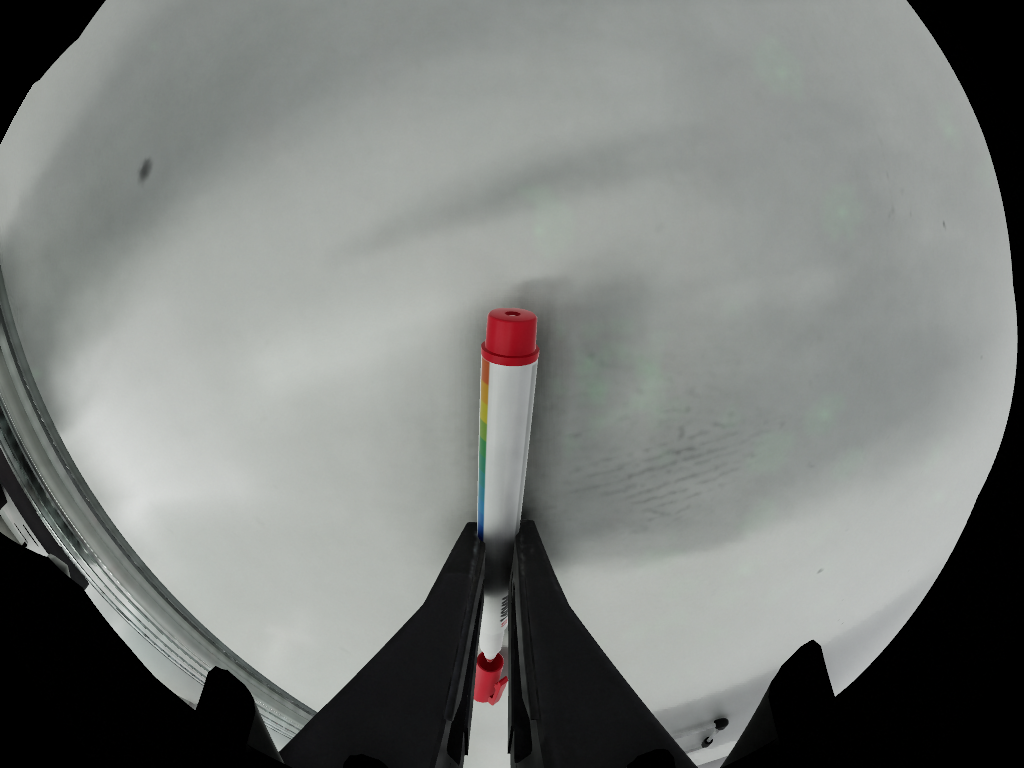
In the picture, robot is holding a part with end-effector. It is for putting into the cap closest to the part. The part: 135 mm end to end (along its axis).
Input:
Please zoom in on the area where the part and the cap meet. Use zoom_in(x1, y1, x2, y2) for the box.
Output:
zoom_in(430, 620, 530, 720)
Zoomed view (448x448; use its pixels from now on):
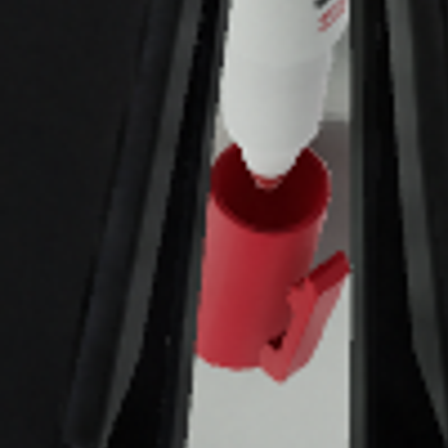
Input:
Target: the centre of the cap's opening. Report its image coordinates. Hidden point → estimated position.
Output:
(270, 183)
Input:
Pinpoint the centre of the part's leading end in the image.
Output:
(267, 182)
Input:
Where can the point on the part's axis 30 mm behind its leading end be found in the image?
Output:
(276, 39)
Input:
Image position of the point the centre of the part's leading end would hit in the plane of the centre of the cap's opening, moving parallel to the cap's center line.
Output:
(267, 186)
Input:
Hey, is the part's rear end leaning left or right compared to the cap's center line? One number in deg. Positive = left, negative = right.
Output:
+4
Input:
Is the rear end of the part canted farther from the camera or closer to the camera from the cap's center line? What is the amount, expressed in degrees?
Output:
closer, 2°
